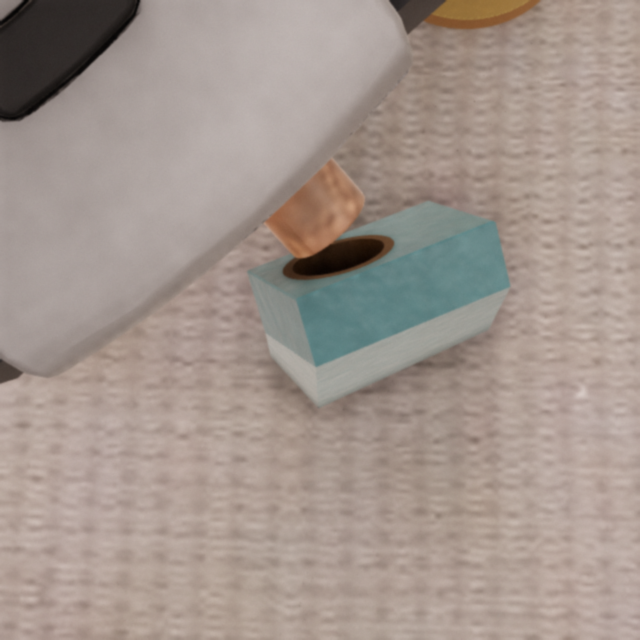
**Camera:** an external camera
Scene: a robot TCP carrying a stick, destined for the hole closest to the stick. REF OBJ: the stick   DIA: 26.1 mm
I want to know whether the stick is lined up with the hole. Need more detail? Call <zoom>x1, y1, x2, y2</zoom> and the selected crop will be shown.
<zoom>230, 160, 390, 320</zoom>
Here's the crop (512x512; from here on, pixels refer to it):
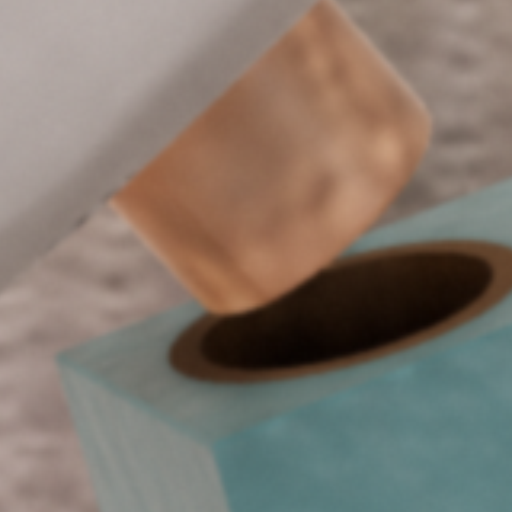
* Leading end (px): x=319, y=212
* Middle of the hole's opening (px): x=346, y=309
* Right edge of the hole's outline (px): x=493, y=268
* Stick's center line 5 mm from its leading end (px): x=283, y=172
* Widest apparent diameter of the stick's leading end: 300 px
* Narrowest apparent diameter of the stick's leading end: 93 px
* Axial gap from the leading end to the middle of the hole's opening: 9.1 mm
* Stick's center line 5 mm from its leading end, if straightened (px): x=304, y=159
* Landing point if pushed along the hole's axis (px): x=346, y=308
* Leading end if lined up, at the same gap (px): x=319, y=214
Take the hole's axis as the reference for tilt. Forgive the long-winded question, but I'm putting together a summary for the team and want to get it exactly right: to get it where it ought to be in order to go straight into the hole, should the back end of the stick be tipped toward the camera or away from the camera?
Away
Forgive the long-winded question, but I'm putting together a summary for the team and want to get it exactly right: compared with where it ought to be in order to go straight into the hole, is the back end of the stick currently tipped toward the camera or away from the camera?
Toward
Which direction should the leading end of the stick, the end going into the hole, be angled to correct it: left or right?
left
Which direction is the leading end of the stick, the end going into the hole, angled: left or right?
right
